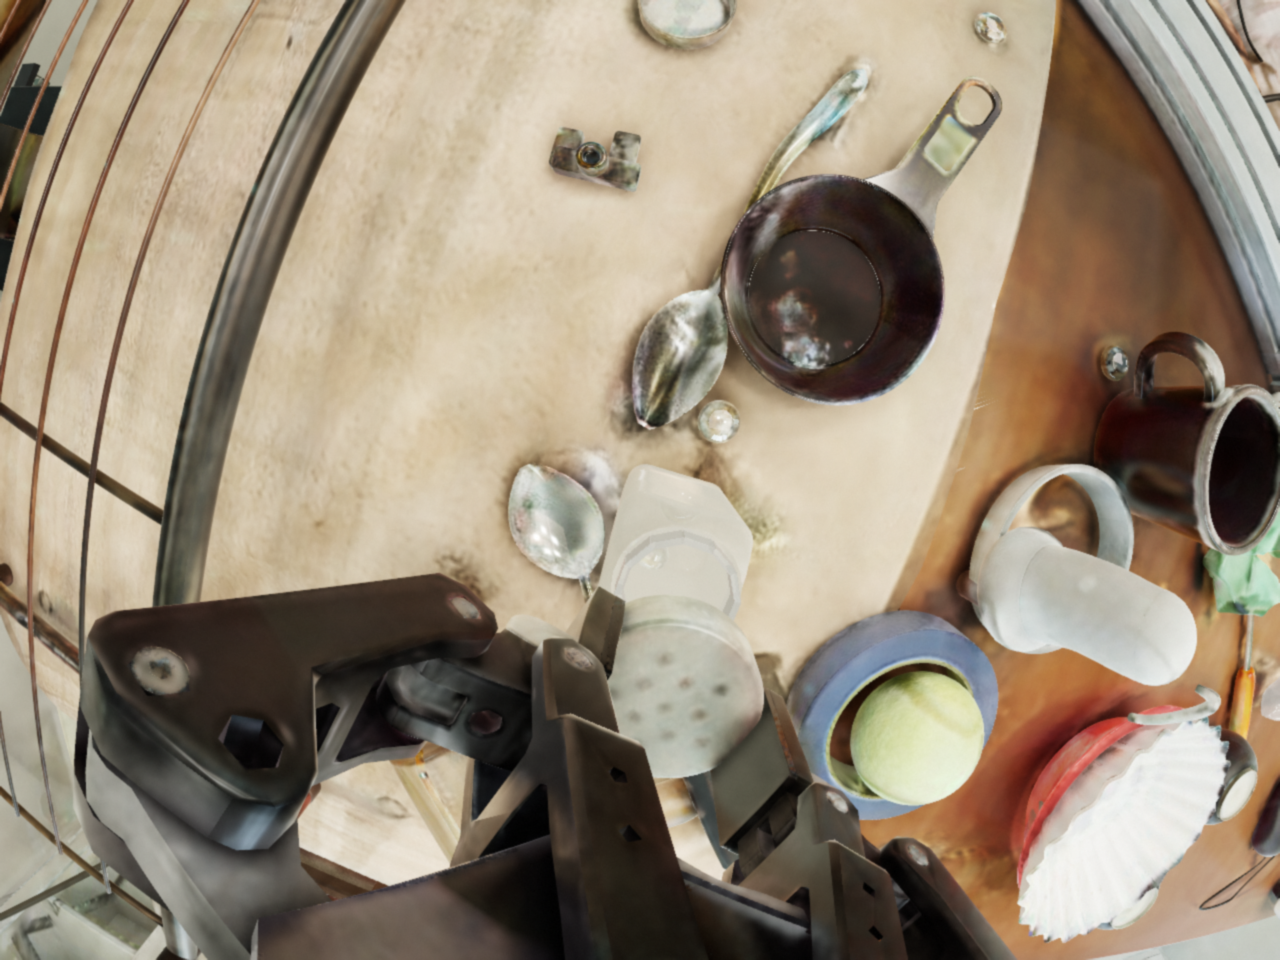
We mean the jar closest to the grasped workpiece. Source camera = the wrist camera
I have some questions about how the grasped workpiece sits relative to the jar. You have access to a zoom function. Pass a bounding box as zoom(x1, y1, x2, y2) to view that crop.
zoom(500, 500, 790, 790)
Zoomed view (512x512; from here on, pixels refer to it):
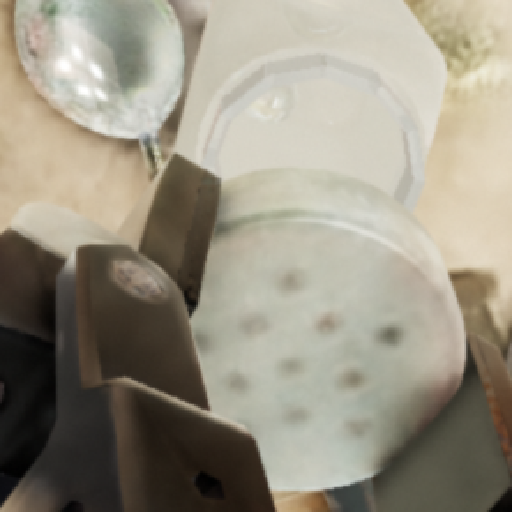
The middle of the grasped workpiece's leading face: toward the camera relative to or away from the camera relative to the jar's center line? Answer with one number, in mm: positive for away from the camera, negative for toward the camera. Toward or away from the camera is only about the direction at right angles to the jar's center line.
6
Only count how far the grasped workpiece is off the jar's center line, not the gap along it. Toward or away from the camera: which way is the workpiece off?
Away from the camera
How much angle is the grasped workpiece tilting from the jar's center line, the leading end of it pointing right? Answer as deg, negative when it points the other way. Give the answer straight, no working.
1
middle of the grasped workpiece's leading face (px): (294, 304)
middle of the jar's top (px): (314, 174)
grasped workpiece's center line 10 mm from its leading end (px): (295, 340)
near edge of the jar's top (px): (303, 65)
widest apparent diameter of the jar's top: 223 px
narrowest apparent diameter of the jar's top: 206 px
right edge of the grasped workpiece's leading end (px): (449, 288)
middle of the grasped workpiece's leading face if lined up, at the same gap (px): (325, 257)
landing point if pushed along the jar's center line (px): (289, 214)
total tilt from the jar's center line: 2°
